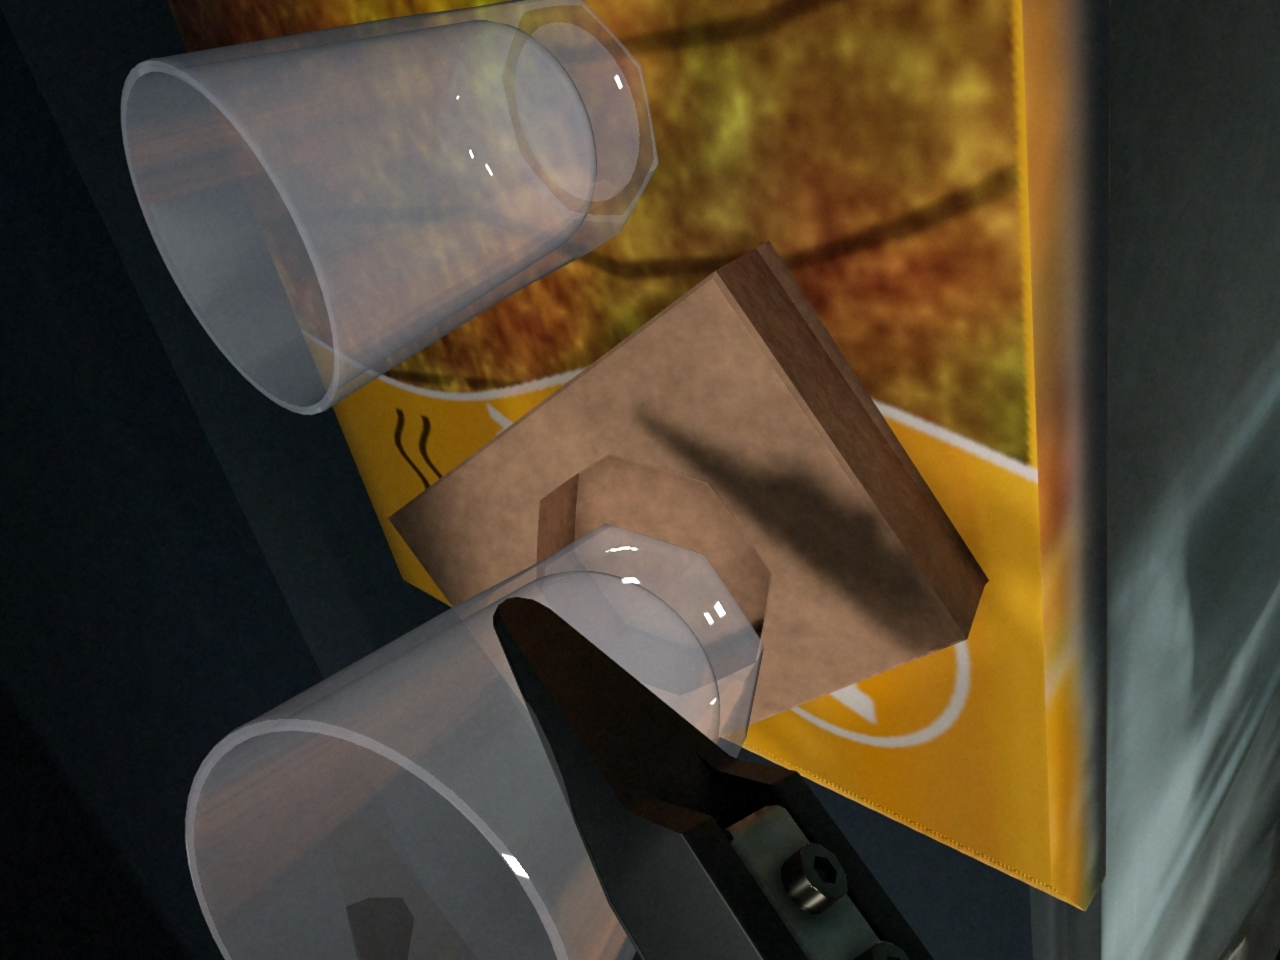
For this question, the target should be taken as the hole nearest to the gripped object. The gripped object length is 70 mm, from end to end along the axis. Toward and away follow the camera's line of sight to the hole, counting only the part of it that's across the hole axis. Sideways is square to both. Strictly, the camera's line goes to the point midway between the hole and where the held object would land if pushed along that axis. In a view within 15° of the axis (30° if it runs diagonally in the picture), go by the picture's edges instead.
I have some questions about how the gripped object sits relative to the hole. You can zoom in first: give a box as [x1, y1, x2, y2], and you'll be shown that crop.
[330, 170, 1120, 960]
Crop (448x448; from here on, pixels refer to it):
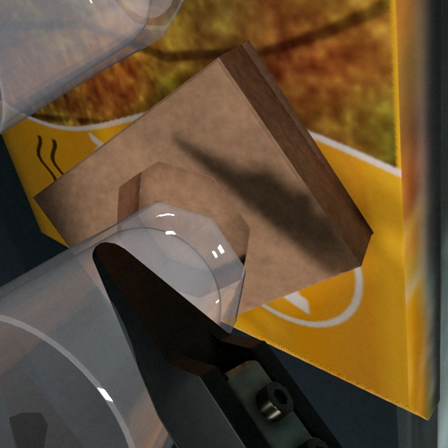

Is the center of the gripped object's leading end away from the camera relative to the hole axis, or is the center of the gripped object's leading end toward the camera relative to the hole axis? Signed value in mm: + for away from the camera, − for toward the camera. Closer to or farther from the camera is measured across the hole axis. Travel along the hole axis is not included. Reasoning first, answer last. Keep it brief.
Leading end at (178, 267), hole at (178, 232)
Gap along the axis ≈ 11.6 mm
Pushed straight in, it lands at (195, 248)
Its miss has a component of 1.3 px away from the camera
Scale that way ≈ 2.55 px/mm
Offset = 1.3 / 2.55 = 0.5 mm
Answer: 0.5

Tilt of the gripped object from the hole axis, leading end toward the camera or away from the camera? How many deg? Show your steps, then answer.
If it were straight, the gripped object would be seen about 41° from end-on
It's seen about 37° from end-on
Its rear end leans 41 - 37 = 4° toward the camera, so its leading end points away from the camera
Answer: Away, 4 degrees
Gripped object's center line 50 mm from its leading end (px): (80, 371)
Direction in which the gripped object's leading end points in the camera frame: [0.42, -0.30, 0.85]
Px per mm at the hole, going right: 3.3
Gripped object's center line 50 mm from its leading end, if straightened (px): (79, 385)
